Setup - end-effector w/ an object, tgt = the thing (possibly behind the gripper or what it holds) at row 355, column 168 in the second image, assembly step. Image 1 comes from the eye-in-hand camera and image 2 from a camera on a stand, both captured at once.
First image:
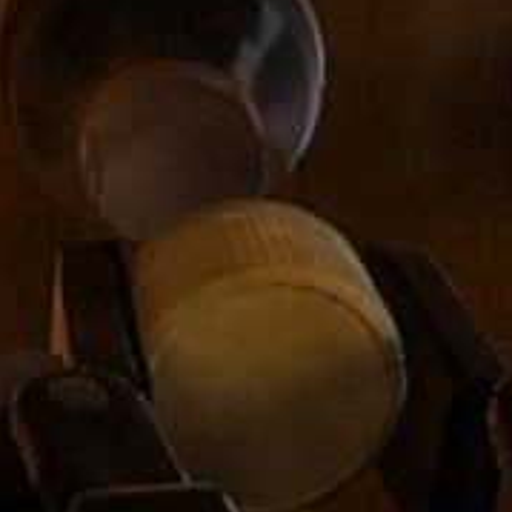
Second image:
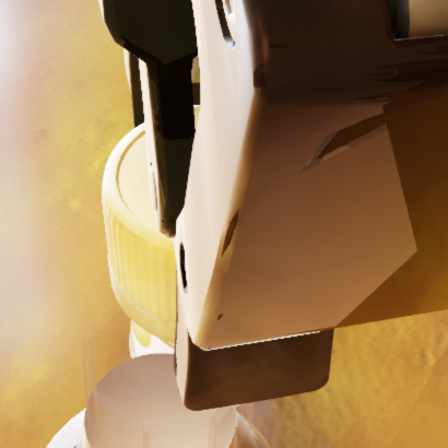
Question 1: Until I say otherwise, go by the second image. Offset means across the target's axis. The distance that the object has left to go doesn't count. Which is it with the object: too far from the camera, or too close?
Too far from the camera, 8.2 mm.
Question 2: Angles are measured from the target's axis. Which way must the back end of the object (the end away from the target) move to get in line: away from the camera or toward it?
Toward it
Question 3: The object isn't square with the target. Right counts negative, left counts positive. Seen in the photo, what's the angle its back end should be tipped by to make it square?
-4°
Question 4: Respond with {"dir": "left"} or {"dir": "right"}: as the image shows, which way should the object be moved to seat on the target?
{"dir": "left"}
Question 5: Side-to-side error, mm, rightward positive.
7.3 mm
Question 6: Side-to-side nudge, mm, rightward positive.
-7.3 mm
